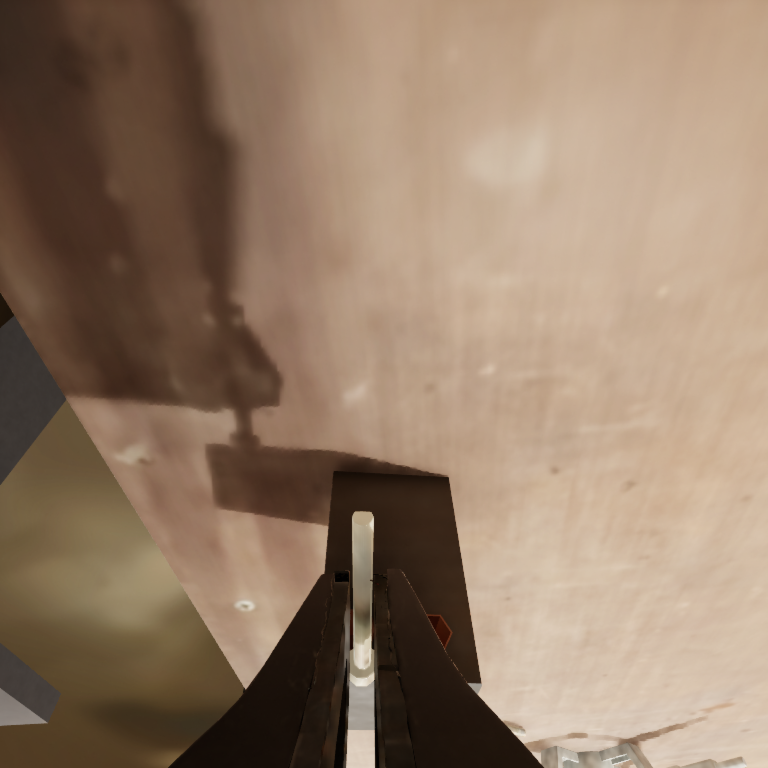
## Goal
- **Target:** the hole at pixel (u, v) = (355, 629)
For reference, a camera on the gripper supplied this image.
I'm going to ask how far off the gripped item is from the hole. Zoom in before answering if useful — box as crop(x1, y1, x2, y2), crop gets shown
crop(280, 528, 520, 768)
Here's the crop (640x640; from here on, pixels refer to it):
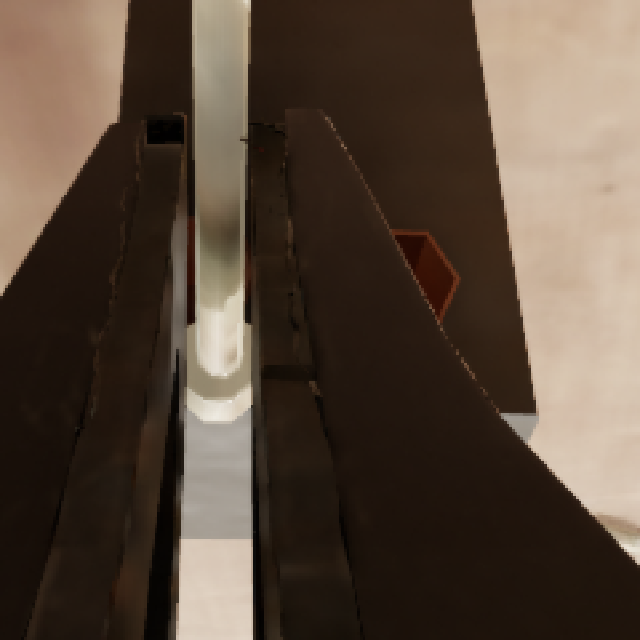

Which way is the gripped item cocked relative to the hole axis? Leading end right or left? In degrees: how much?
5 deg right

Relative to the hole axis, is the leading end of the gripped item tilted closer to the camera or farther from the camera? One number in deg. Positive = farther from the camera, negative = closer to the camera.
-6

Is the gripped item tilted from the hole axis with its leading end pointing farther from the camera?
No

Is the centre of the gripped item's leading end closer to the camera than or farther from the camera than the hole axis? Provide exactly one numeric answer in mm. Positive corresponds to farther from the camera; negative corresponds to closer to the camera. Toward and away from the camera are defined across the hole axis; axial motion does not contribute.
-8.3
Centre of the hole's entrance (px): (201, 271)
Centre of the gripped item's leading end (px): (219, 378)
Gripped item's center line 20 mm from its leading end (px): (221, 214)
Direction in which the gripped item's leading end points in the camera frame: [-0.03, 0.86, 0.51]

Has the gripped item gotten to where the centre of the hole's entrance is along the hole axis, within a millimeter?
Yes
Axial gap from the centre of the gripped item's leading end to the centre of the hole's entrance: 0.9 mm
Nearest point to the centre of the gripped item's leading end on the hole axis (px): (202, 265)
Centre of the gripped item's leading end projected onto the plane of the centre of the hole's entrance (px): (218, 384)
